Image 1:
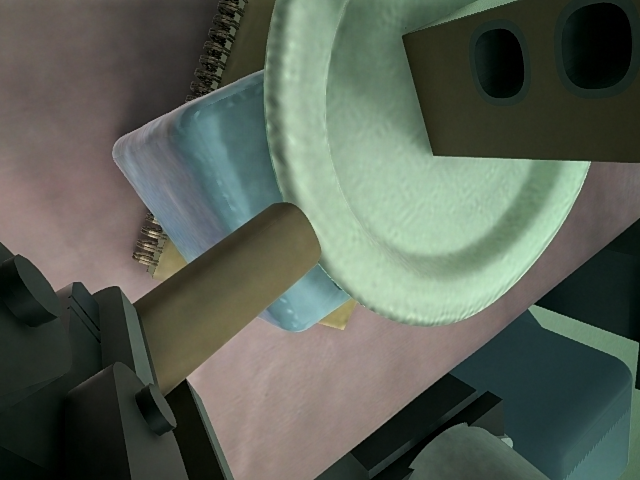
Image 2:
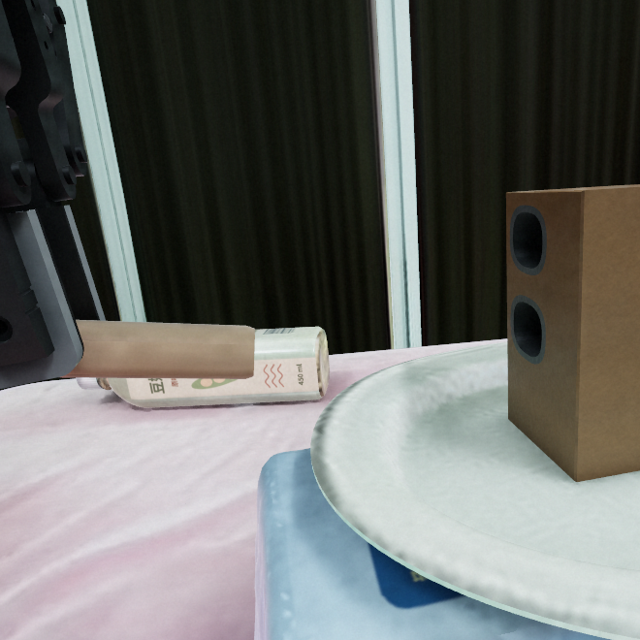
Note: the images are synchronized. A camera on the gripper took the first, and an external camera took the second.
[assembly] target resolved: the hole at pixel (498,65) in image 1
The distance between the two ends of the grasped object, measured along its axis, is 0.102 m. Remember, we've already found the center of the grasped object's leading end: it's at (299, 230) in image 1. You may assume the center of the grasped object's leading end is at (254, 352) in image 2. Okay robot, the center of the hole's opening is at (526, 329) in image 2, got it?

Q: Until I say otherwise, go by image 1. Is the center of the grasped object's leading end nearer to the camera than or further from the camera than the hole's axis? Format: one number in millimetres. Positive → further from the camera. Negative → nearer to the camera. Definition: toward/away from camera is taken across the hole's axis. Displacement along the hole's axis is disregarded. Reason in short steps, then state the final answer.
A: Image 1: leading end at (299, 230), hole at (498, 65)
Image 2: leading end at (254, 352), hole at (526, 329)
Let g be the gap along the axis, d the offset away from image 1's camera, and s the offset downward in image 1
s ≈ 11.2 mm
In image 1 it looks 53.1 mm out along the axis: 0.63 g + 0.77 d - 0.04 s = 53.1
In image 2 it looks 74.7 mm out along the axis: 0.91 g - 0.03 d - 0.41 s = 74.7
Solving: g = 87.1 mm, d = -1.7 mm
Answer: -1.7
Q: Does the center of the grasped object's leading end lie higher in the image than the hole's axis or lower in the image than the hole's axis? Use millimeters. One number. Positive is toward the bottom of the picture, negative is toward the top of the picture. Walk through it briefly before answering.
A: Leading end at (299, 230), hole at (498, 65)
Gap along the axis ≈ 86.9 mm
Pushed straight in, it lands at (518, 94)
Its miss has a component of 35.7 px toward the bottom of the picture
Scale that way ≈ 3.18 px/mm
Offset = 35.7 / 3.18 = 11.2 mm
Answer: 11.2
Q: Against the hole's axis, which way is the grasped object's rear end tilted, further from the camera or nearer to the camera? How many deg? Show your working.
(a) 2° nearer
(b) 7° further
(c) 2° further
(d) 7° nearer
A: If it were straight, the grasped object would be seen about 70° from end-on
It's seen about 63° from end-on
Its rear end leans 70 - 63 = 7° nearer to the camera, so its leading end points further from the camera
Answer: d
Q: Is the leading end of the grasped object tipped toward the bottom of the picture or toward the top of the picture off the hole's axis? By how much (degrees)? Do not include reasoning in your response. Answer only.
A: Up, 5°
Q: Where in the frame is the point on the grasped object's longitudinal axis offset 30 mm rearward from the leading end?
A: (199, 309)
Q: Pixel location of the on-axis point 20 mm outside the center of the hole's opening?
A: (456, 88)
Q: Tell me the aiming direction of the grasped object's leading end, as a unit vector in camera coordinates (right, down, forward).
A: [0.67, -0.56, 0.48]
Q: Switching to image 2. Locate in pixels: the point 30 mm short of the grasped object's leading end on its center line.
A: (136, 349)
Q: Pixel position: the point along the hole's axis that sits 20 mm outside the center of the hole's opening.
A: (469, 335)
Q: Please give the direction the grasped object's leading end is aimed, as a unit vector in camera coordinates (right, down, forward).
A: [0.96, 0.03, 0.28]
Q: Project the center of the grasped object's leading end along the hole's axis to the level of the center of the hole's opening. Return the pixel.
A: (540, 319)
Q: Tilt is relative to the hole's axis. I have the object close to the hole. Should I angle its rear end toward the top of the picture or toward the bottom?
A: Bottom
